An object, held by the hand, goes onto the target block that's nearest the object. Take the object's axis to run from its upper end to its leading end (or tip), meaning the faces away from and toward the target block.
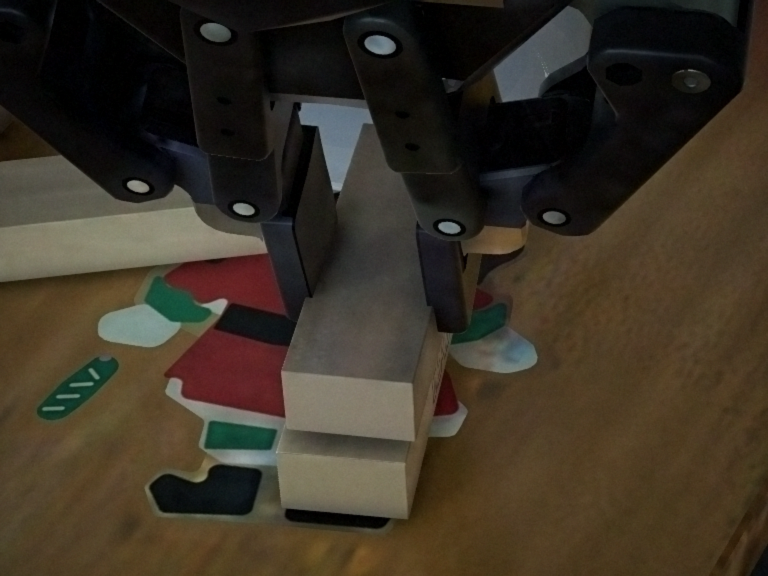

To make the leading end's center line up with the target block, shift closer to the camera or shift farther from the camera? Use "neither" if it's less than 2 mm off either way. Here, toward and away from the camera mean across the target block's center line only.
Closer
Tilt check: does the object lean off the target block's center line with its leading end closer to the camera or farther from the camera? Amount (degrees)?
Farther, 1 degree
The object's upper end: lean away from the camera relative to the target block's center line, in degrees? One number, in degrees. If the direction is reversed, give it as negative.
-1
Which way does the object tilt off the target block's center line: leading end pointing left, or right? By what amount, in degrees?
0 degrees
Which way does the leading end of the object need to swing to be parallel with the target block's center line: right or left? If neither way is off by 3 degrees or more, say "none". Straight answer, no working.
none
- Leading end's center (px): (389, 301)
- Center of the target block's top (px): (377, 325)
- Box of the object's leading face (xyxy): [286, 178, 481, 442]
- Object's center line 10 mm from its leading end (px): (387, 261)
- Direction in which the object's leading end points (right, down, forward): [0.05, 0.77, 0.64]
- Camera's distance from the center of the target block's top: 45.7 cm
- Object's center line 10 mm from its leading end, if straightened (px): (387, 261)
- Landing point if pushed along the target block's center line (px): (390, 315)
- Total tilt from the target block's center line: 1 degree
